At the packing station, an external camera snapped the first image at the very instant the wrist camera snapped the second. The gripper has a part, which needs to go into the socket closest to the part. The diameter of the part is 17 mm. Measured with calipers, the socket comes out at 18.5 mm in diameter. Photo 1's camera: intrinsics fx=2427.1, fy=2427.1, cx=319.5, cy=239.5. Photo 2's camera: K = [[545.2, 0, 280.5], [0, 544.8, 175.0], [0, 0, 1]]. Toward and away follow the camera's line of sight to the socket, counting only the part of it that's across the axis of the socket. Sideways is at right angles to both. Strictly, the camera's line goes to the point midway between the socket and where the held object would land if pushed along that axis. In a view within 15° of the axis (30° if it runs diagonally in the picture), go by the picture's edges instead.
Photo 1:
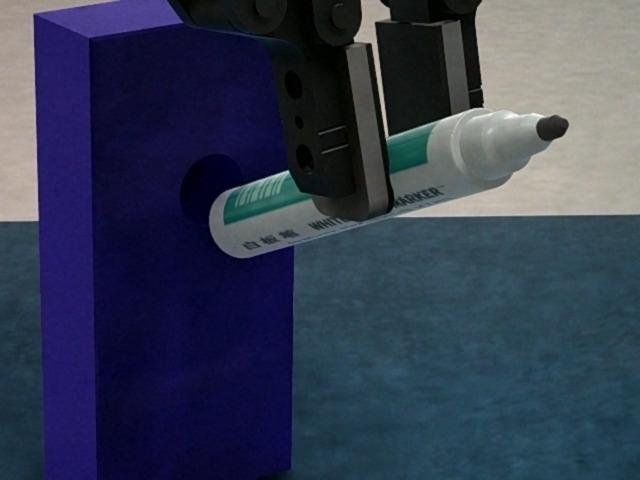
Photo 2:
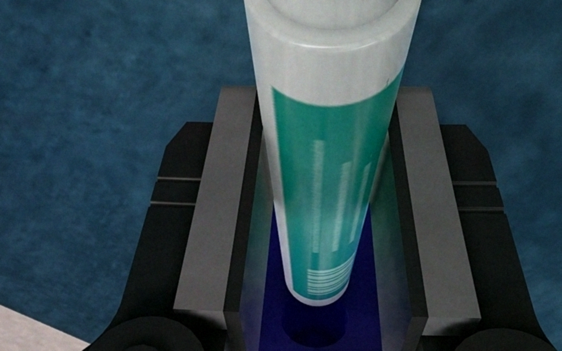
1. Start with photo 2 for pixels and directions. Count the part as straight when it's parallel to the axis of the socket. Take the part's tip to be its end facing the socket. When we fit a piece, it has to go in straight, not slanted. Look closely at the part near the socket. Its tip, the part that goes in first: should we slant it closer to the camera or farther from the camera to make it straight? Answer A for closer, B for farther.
A
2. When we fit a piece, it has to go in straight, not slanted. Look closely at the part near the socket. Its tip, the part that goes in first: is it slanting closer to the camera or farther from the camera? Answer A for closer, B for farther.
B
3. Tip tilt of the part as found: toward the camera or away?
As found, the tip is tilted 26° away from the camera.
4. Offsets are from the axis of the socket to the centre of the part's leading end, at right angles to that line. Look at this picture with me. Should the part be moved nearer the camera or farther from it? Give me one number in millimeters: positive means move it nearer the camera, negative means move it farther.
+4.9 mm
